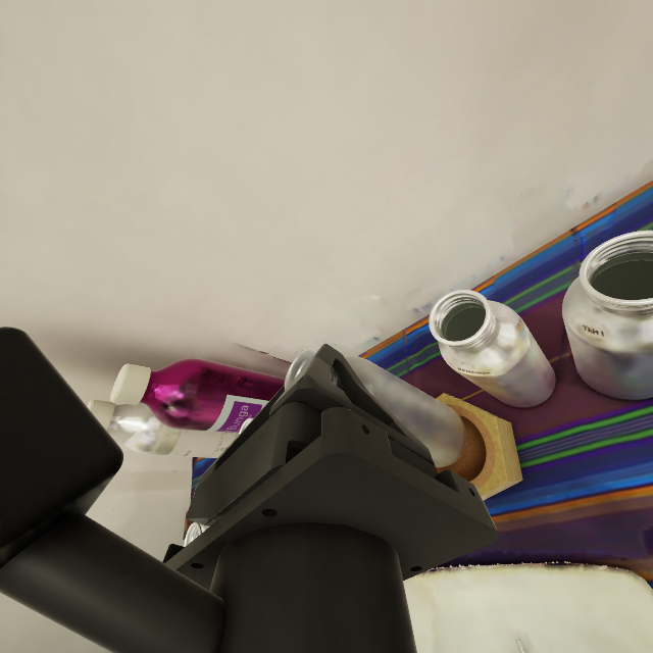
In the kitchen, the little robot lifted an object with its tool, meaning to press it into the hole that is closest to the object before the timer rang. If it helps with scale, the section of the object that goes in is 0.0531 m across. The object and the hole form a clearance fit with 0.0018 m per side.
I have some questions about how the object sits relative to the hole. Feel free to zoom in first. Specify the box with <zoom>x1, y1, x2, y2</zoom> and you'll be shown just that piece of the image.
<zoom>370, 390, 540, 560</zoom>
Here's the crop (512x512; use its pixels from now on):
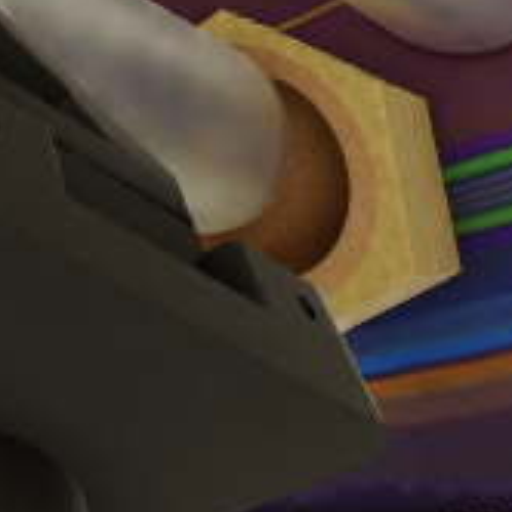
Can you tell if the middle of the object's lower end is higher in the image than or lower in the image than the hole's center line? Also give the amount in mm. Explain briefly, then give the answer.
Leading end at (199, 134), hole at (239, 169)
Gap along the axis ≈ 9.3 mm
Pushed straight in, it lands at (213, 136)
Its miss has a component of 29.1 px toward the top of the picture
Scale that way ≈ 3.68 px/mm
Offset = 29.1 / 3.68 = 7.9 mm
Answer: higher, 7.9 mm
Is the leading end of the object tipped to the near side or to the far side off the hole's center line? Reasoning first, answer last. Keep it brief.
Leading end at (199, 134)
50 mm back along its center line: (96, 90)
If it were straight, that would be at (110, 119)
The difference has a component of 16.1 px to the far side
At about 3.6 px/mm, that's 16.1 / 3.6 = 4.5 mm
Its back end leans asin(4.5 / 50) = 5° that way, so its leading end points to the near side
Answer: near side
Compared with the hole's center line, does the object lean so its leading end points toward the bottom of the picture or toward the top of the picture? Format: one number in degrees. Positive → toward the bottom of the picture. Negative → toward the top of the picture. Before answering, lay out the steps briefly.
Leading end at (199, 134)
50 mm back along its center line: (96, 90)
If it were straight, that would be at (110, 119)
The difference has a component of 26.9 px toward the top of the picture
At about 4.15 px/mm, that's 26.9 / 4.15 = 6.5 mm
Its back end leans asin(6.5 / 50) = 7° that way, so its leading end points toward the bottom of the picture
Answer: 7
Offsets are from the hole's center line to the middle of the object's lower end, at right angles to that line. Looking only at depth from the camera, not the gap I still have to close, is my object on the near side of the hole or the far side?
It's on the far side.
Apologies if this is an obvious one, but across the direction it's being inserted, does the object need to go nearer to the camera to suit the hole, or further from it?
nearer
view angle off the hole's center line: 22 degrees
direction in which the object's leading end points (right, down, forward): [0.74, 0.43, 0.52]
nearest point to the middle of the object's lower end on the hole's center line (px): (226, 167)
